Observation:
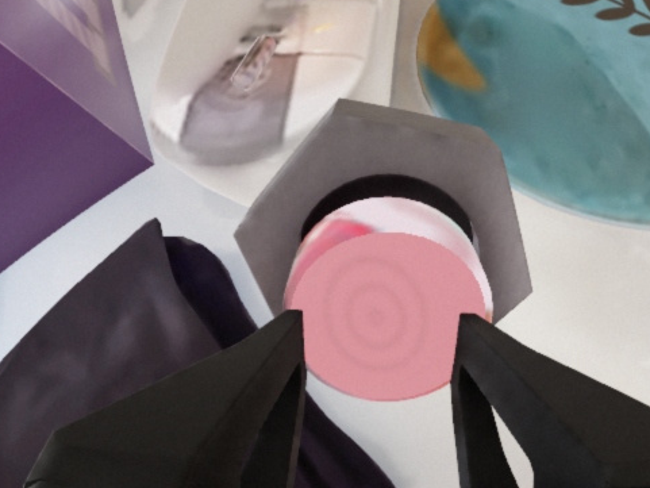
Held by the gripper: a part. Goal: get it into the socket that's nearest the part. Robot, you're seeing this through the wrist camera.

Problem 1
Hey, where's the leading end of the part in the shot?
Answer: (386, 284)
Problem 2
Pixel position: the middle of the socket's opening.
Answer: (387, 263)
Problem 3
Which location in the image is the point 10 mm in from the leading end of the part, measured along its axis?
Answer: (387, 305)
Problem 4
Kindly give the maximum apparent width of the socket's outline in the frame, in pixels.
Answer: 184 px
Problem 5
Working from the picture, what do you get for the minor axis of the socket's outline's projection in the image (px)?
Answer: 165 px
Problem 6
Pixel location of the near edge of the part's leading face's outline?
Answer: (382, 195)
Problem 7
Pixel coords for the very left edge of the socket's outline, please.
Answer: (296, 266)
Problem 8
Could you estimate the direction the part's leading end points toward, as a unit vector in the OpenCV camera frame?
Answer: [0.07, -0.54, 0.84]
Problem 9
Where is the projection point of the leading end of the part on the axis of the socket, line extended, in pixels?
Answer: (388, 276)
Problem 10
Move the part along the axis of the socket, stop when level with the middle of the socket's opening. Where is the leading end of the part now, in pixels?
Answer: (385, 271)
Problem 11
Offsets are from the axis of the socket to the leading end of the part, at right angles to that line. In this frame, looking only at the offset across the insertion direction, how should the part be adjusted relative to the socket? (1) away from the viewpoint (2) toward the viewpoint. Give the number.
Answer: 2
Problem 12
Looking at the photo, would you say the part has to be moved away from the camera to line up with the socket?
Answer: No
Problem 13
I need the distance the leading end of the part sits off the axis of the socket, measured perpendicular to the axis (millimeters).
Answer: 2.5 mm
